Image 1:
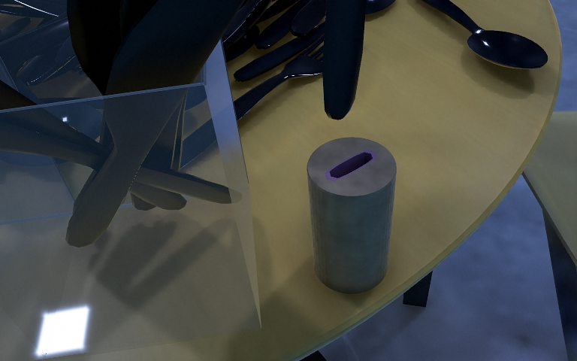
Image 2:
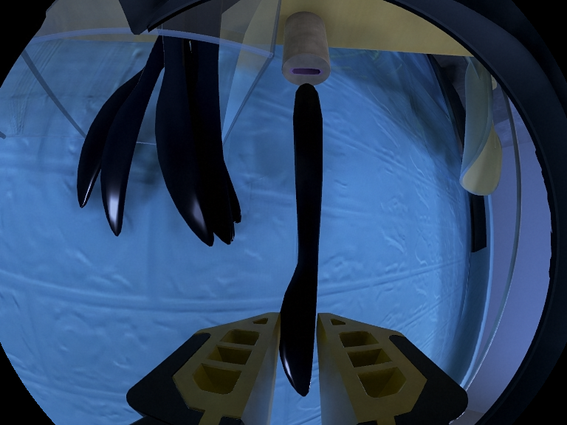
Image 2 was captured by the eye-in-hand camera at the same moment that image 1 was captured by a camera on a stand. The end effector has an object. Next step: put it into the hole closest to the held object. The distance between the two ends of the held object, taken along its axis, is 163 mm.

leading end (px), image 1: (339, 116)
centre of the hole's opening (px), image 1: (351, 164)
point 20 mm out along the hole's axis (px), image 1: (351, 112)
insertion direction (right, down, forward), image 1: [0.08, 0.72, 0.69]
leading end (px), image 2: (306, 84)
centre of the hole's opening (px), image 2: (306, 71)
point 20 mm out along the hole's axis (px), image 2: (306, 97)
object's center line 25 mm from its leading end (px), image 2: (306, 126)
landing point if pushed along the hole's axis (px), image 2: (306, 64)
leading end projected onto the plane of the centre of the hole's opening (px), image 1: (339, 156)

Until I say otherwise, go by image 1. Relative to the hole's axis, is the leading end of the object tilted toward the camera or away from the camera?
away

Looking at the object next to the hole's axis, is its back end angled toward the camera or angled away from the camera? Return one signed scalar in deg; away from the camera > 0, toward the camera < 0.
-4

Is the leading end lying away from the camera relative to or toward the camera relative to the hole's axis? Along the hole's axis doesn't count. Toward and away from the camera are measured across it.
away

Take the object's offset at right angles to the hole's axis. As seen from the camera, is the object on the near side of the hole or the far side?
far

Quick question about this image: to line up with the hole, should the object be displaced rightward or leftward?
It should be displaced rightward.
